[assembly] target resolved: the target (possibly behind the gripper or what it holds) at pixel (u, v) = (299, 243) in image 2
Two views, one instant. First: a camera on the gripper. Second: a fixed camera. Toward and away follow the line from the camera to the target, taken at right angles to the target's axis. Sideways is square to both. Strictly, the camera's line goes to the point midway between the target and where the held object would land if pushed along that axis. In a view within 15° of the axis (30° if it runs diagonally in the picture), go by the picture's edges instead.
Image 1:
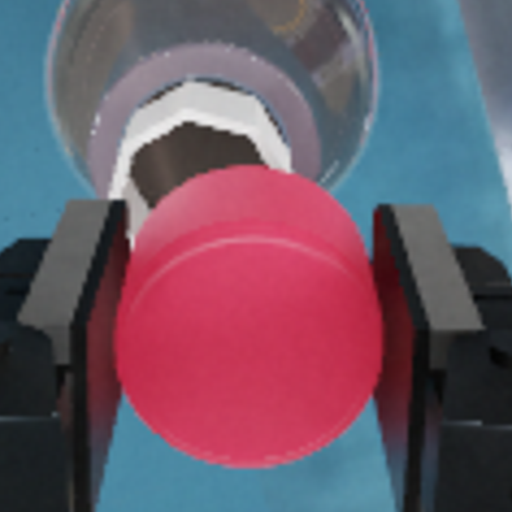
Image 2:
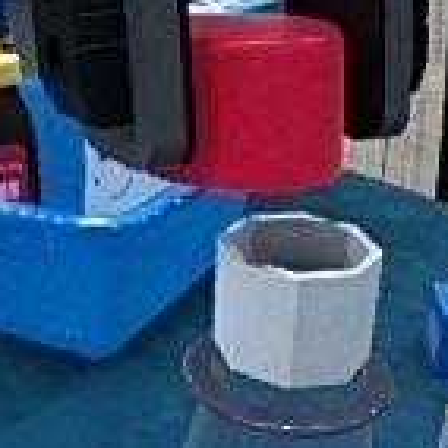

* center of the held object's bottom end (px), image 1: (248, 281)
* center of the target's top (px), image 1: (199, 200)
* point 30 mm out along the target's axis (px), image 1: (190, 281)
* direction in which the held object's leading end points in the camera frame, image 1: [-0.02, -0.29, 0.96]
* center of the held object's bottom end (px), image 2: (240, 160)
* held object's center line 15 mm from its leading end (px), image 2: (237, 59)
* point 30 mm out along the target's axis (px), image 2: (306, 42)
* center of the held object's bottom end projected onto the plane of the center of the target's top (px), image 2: (238, 233)
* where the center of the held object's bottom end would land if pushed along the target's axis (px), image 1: (248, 250)

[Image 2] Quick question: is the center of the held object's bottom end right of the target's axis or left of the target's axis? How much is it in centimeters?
0.93 cm left

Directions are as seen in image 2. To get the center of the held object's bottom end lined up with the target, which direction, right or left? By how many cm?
0.93 cm right

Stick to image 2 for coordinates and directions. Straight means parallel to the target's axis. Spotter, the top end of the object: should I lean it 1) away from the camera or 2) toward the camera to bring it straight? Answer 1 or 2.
2

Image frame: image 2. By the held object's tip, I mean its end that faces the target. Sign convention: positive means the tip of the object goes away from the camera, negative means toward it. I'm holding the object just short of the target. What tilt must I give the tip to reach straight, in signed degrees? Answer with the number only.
2

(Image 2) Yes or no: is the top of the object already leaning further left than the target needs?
yes

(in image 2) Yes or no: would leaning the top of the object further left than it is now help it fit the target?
no

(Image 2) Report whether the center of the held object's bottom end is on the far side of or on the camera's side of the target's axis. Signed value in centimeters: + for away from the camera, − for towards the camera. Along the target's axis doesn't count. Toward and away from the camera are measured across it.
0.18

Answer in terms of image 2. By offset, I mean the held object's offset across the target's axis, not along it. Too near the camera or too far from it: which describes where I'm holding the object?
Too far from it.
